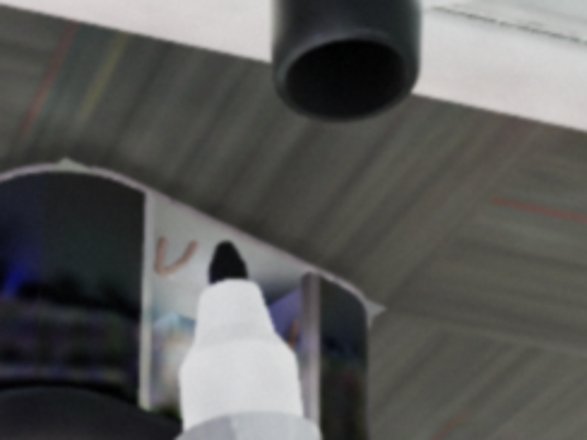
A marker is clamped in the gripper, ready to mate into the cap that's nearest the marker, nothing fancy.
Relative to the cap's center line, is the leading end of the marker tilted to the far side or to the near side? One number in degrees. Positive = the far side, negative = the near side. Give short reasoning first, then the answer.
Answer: If it were straight, the marker would be seen about 57° from end-on
It's seen about 59° from end-on
Its back end leans 59 - 57 = 2° to the far side, so its leading end points to the near side
So: -2

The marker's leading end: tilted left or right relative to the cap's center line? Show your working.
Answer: Leading end at x=224, y=243
20 mm back along its center line: x=241, y=408
If it were straight, that would be at x=222, y=406
The difference has a component of 19.3 px right
At about 9.57 px/mm, that's 19.3 / 9.57 = 2.0 mm
Its back end leans asin(2.0 / 20) = 6° that way, so its leading end points left
So: Left

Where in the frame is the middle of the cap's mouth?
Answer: x=346, y=79

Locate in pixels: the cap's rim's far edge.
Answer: x=344, y=117

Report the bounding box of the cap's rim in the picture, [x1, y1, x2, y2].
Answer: [284, 38, 408, 117]

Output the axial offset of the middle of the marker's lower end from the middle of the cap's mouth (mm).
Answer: 19.1 mm

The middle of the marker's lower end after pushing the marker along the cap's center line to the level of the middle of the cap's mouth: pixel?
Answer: x=226, y=97

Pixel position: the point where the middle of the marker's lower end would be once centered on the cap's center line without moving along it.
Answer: x=347, y=227
